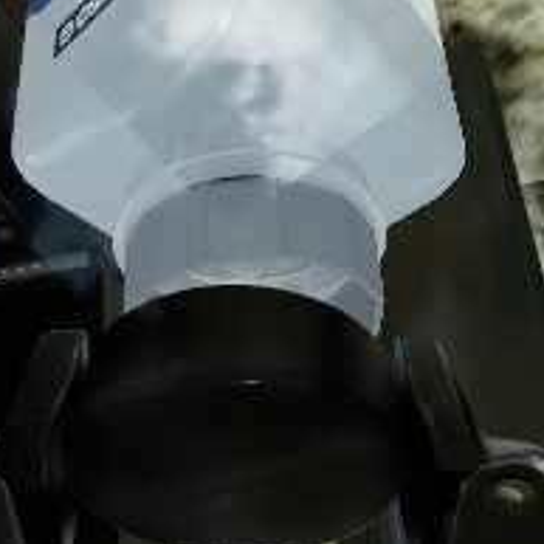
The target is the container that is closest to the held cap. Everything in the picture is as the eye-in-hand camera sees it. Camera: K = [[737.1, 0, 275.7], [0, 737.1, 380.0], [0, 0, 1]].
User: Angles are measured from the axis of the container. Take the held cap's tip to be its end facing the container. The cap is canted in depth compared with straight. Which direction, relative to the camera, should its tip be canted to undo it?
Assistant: Toward the camera

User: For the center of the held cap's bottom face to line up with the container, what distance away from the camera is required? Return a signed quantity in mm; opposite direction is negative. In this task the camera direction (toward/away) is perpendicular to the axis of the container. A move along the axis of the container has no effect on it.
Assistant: 3

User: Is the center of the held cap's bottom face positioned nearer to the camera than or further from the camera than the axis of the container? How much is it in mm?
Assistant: nearer, 3 mm

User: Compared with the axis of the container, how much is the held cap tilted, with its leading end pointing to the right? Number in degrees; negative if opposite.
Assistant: 3
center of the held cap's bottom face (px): (242, 393)
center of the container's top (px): (256, 328)
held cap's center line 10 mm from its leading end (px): (241, 440)
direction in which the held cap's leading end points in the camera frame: [-0.01, -0.79, 0.62]
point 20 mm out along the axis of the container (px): (262, 425)

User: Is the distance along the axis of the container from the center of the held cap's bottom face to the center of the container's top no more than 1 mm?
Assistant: no
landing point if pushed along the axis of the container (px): (238, 321)
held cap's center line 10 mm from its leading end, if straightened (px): (244, 446)
